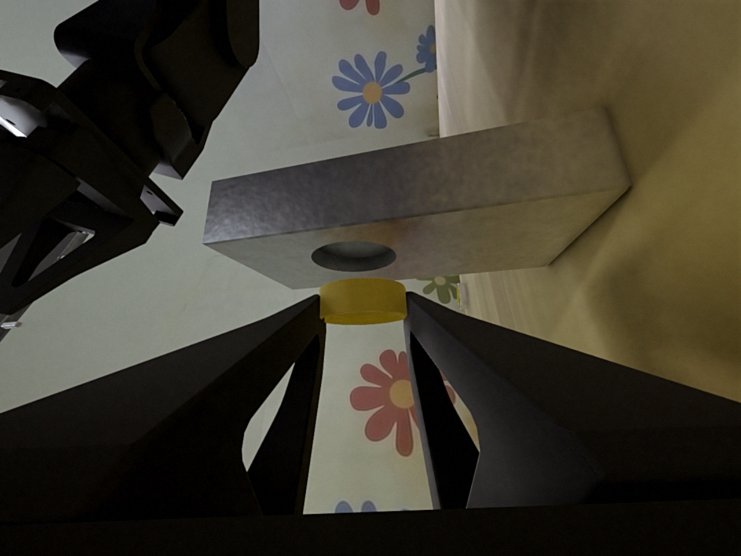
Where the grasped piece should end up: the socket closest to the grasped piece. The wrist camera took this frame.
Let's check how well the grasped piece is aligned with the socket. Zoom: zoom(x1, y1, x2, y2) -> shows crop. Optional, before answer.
zoom(280, 160, 470, 350)
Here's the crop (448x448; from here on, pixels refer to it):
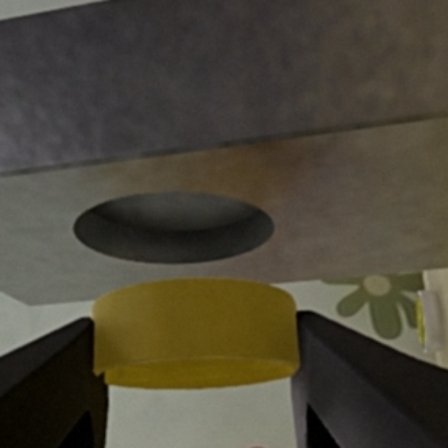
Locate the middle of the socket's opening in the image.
(174, 233)
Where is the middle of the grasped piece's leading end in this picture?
(193, 304)
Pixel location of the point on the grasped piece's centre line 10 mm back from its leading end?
(195, 373)
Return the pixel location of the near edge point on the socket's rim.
(172, 191)
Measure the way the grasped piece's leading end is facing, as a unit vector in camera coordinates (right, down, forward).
[-0.04, -0.96, 0.29]
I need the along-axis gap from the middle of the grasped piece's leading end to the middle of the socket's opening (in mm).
12 mm
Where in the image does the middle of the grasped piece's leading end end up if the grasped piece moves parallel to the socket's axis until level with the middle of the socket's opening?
(192, 228)
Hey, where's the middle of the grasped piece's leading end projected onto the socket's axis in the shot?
(175, 308)
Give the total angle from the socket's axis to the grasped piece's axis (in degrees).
1°
